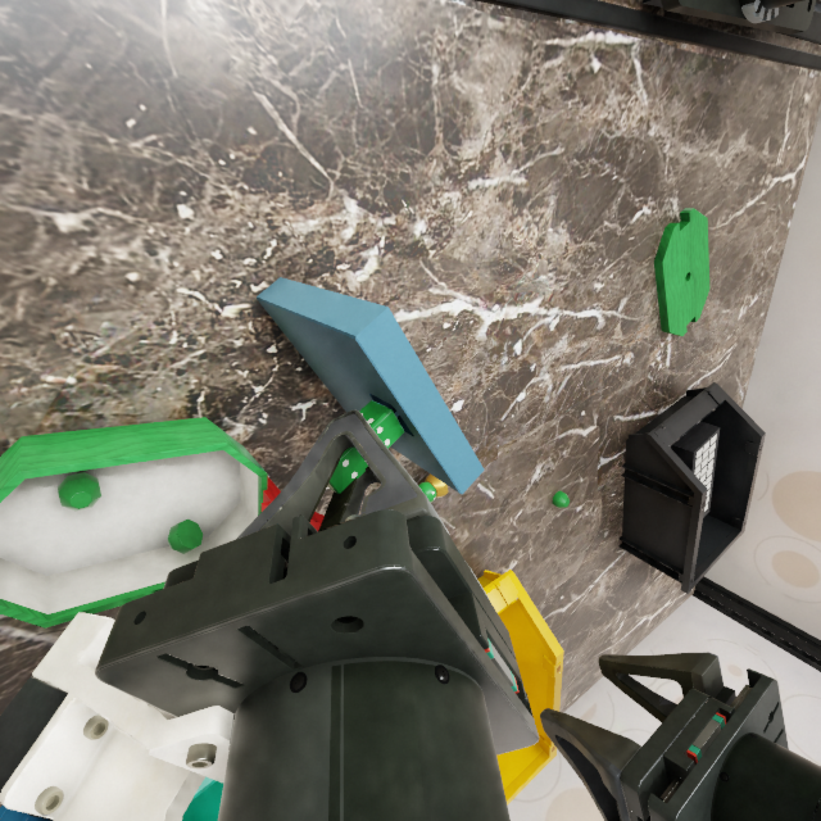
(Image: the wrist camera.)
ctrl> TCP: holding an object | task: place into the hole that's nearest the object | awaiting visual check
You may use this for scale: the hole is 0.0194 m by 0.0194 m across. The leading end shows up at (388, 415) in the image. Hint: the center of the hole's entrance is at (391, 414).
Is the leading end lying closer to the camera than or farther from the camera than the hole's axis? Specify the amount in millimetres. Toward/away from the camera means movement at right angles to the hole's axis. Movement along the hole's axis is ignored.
Hard to tell from this view: probably between 9.0 mm closer and 2.0 mm farther. A closer look or another angle would help.

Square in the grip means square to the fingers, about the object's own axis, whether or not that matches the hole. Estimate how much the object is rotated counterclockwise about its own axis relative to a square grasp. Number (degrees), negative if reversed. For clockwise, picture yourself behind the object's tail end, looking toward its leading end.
-1

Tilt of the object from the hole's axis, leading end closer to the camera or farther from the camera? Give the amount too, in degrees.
farther, 6 degrees

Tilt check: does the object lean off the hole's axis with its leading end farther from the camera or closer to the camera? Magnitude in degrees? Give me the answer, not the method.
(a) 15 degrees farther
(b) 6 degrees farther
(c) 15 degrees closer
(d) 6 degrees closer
b

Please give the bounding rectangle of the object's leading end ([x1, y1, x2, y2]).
[371, 398, 406, 432]

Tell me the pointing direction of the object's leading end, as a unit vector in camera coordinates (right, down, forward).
[0.67, -0.66, 0.34]

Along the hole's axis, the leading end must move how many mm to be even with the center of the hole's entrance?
1.6 mm

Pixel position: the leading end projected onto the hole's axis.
(388, 417)

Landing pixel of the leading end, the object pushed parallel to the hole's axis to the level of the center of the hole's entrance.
(391, 412)

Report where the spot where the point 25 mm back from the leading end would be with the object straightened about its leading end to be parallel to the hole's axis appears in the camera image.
(343, 459)
